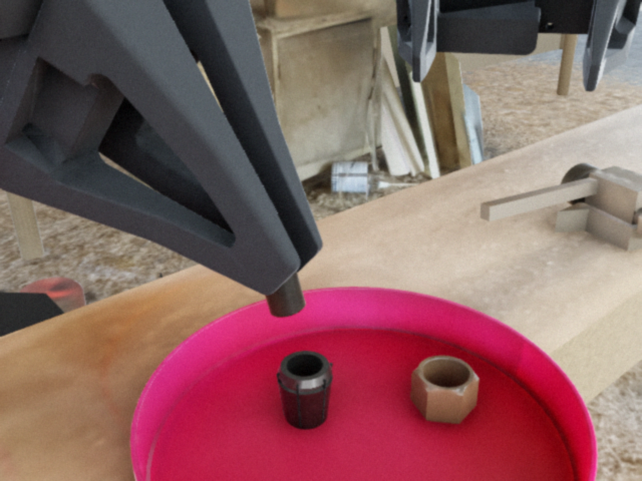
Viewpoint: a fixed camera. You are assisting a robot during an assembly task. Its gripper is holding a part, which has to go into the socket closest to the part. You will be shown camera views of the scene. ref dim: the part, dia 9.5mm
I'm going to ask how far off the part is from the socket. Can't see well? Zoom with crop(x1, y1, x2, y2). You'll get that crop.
crop(240, 260, 410, 430)
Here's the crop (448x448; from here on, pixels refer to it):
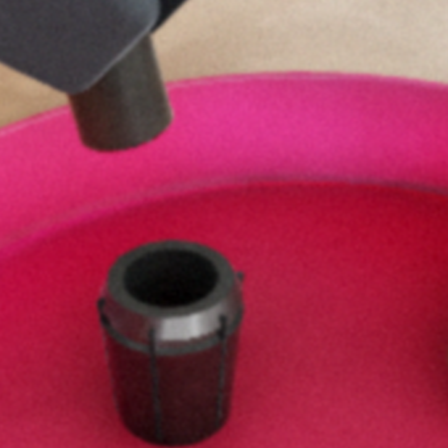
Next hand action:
Swing the part's top 13° to the right and 8° toward the viewer, pivoting on its lower end. Move the part 3.8 mm to the right and 3.7 mm away from the viewer. Then slide it straight in.
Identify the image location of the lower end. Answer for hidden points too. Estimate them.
[127, 130]
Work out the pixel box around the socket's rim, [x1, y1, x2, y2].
[122, 249, 218, 307]
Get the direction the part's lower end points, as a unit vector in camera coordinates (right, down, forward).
[0.24, 0.92, 0.32]
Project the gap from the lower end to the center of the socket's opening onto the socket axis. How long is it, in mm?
20.9 mm
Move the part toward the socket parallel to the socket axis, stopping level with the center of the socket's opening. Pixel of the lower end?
[135, 301]
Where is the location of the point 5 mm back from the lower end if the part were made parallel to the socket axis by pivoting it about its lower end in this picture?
[125, 87]
